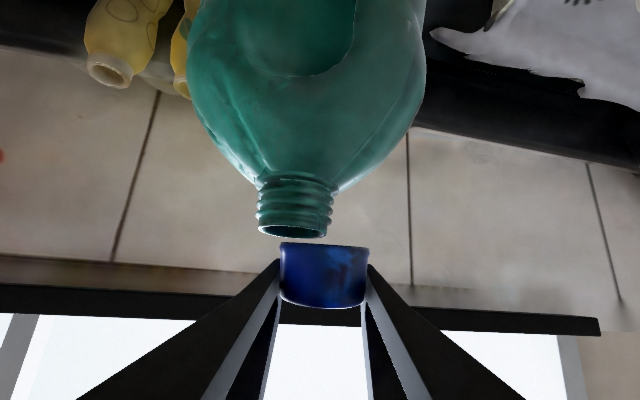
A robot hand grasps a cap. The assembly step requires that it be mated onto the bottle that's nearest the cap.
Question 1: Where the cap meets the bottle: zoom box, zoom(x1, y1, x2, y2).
zoom(210, 130, 460, 380)
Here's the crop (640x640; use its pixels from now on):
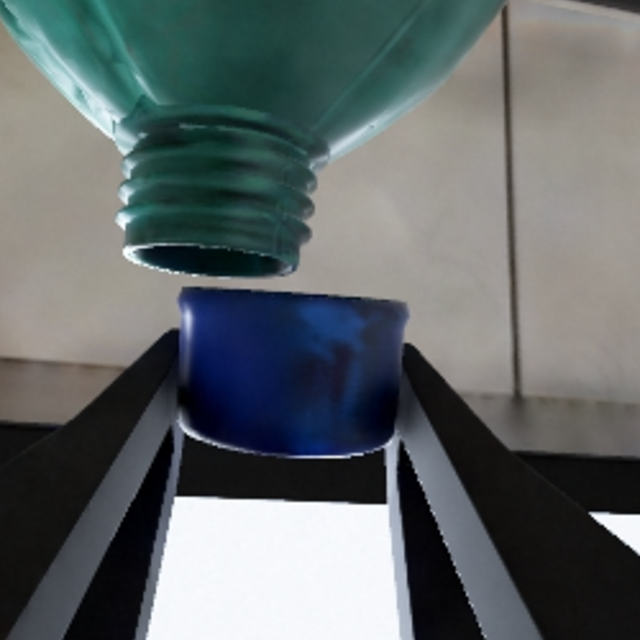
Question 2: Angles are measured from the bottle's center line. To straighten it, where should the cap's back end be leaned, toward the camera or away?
It should be leaned toward the camera.
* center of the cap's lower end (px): (294, 293)
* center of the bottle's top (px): (211, 263)
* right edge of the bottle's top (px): (299, 270)
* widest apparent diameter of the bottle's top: 178 px
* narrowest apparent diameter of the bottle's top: 32 px
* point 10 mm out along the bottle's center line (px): (204, 328)
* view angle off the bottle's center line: 80°
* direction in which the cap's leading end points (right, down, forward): [0.07, -0.99, 0.14]
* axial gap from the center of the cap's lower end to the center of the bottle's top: 3.9 mm
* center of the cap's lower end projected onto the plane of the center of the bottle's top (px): (295, 268)
